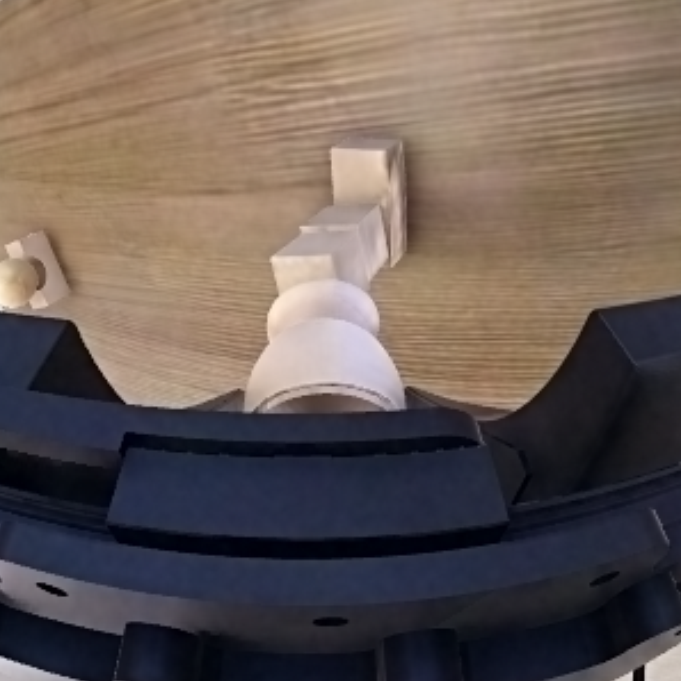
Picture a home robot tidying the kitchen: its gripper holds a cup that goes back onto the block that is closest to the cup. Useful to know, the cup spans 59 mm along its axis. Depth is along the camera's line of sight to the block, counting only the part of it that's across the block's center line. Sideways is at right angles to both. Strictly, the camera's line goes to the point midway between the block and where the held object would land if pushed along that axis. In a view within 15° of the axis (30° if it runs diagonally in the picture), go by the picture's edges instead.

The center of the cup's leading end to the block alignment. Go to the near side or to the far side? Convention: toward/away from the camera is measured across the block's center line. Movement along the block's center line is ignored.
far side
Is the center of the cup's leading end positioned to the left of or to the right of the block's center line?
right
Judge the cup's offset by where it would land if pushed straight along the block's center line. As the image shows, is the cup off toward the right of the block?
Yes
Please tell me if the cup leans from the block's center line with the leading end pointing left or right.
left
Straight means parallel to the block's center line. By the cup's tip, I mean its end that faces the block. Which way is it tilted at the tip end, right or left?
left
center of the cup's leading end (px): (323, 324)
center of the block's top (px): (306, 289)
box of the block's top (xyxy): [267, 255, 345, 321]
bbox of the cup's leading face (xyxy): [267, 278, 378, 365]
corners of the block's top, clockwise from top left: (267, 257), (330, 255), (345, 321), (284, 319)
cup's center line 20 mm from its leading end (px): (323, 359)
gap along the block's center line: 21 mm
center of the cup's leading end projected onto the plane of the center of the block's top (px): (345, 298)
